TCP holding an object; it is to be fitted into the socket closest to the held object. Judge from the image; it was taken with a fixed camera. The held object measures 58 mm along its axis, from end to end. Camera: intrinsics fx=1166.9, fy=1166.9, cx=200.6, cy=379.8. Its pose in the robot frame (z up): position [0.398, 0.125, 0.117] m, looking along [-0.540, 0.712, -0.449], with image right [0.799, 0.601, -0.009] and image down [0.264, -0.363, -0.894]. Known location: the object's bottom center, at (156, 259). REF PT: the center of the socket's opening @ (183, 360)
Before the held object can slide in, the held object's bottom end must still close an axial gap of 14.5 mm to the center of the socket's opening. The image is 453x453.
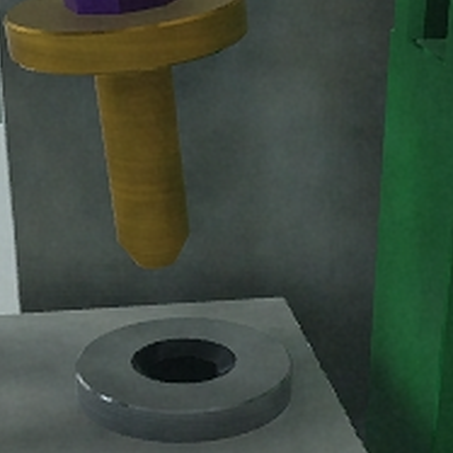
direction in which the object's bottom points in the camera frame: [0.10, 0.86, 0.50]
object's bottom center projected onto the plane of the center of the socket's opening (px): (160, 377)
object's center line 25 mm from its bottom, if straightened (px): (150, 27)
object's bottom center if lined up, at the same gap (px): (181, 245)

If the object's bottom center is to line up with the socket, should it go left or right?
right

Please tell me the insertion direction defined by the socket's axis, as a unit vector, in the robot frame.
[0.00, 0.00, -1.00]

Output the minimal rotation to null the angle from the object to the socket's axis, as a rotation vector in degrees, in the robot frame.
[-6, 2, 0]

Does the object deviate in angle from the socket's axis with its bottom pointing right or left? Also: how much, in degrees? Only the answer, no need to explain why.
right, 5°

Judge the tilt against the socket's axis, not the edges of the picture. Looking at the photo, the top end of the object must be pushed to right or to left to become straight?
right

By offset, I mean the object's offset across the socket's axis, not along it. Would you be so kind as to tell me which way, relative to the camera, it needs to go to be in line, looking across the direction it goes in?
Away from the camera

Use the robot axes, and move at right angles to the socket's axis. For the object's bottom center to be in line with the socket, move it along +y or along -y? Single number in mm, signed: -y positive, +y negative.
-5

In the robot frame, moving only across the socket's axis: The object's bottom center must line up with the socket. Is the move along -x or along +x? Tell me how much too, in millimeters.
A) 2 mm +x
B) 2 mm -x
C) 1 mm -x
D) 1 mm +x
C
